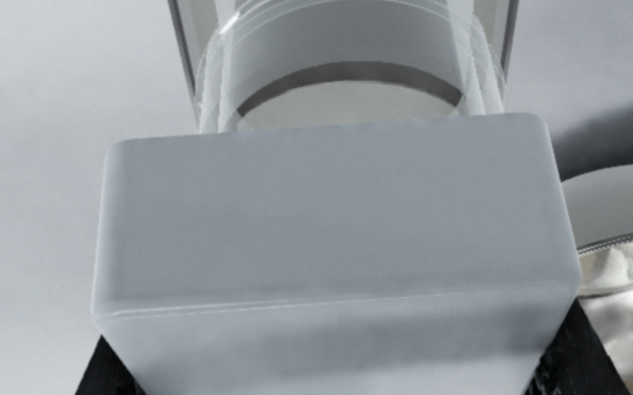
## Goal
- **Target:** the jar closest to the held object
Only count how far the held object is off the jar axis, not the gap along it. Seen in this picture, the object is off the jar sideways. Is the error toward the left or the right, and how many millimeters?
Toward the left, 3.9 mm
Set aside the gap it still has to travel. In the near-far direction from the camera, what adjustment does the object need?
Move it nearer the camera.
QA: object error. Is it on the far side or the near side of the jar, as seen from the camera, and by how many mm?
Far side, 2.5 mm
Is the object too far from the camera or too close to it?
Too far from the camera, by 2.5 mm.
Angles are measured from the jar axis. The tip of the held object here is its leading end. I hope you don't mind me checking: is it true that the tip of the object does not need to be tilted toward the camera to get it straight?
Yes
